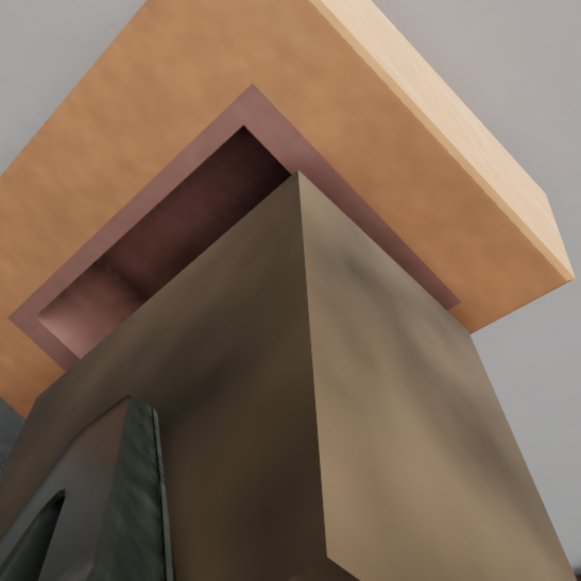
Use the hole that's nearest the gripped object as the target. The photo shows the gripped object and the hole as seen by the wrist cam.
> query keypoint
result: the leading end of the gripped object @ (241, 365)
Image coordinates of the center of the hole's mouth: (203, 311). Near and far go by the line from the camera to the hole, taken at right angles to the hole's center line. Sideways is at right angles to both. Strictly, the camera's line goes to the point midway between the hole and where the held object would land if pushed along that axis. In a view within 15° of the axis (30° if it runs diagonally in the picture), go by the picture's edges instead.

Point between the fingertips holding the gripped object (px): (252, 512)
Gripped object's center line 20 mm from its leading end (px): (236, 442)
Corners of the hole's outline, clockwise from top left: (34, 316), (243, 125), (416, 303), (174, 446)
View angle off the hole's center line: 42°
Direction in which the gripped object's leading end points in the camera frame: [0.04, -0.42, 0.91]
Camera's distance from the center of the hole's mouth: 14.4 cm
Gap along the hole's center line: 10.5 mm
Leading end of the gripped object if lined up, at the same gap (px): (187, 340)
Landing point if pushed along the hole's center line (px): (254, 334)
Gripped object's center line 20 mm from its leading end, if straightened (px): (211, 440)

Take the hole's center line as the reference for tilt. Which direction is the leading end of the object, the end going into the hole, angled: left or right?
left

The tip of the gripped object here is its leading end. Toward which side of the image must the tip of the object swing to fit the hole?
Right

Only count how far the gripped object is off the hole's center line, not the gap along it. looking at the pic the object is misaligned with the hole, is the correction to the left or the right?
to the left

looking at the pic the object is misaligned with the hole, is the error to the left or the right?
to the right

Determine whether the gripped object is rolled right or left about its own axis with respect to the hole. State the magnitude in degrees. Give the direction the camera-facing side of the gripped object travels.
1° right

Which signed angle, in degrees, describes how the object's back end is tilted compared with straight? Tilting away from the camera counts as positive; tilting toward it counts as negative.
-5°

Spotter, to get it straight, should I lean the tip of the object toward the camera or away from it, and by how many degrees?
Toward the camera, 5°
